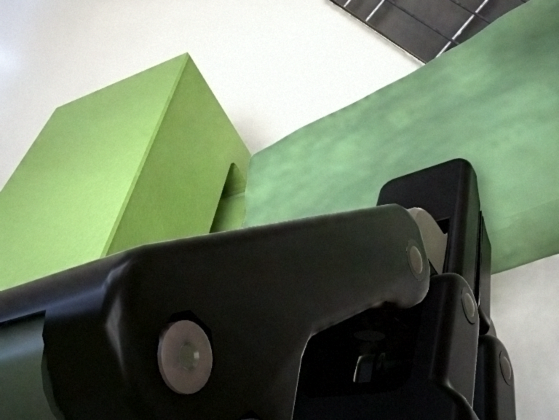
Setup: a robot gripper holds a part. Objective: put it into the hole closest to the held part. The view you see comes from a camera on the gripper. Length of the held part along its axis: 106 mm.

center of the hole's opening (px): [220, 251]
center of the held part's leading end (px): [244, 243]
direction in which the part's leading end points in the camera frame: [-0.83, 0.42, 0.37]
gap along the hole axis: 0.8 cm
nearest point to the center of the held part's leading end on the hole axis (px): [244, 244]
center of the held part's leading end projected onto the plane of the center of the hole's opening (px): [219, 250]
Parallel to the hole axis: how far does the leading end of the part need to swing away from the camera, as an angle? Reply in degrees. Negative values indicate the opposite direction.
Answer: -1.4
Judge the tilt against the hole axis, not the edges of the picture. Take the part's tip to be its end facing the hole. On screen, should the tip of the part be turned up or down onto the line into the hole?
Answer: up
